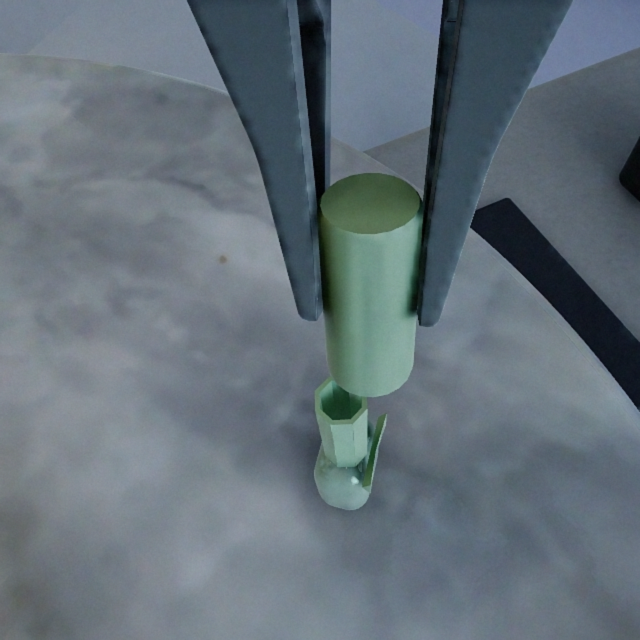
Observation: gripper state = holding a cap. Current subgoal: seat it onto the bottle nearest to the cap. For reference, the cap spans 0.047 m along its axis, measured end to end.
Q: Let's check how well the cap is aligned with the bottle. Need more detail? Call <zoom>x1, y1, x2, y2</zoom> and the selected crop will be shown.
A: <zoom>140, 130, 520, 510</zoom>
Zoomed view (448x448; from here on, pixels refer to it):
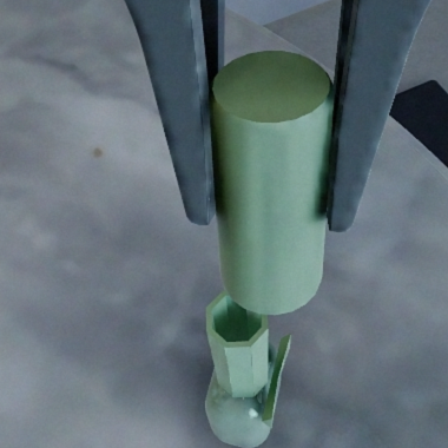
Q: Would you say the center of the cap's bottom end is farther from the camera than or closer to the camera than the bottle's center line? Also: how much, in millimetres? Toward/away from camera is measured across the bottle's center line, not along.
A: 1.7 mm closer
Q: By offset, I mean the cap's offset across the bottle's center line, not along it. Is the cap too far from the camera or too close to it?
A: Too close to the camera, by 1.7 mm.
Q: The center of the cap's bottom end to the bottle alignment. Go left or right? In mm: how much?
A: 8.1 mm left
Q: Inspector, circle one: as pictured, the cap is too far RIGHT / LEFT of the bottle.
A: Right
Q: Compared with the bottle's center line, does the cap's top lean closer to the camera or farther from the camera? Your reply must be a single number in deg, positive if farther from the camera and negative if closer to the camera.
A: 9
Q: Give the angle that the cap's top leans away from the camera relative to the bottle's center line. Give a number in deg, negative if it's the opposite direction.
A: 9
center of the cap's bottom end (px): (270, 272)
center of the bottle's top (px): (236, 317)
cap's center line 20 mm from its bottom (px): (270, 207)
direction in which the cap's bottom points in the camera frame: [0.07, 0.65, 0.76]
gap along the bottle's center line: 27.2 mm
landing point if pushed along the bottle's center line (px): (270, 322)
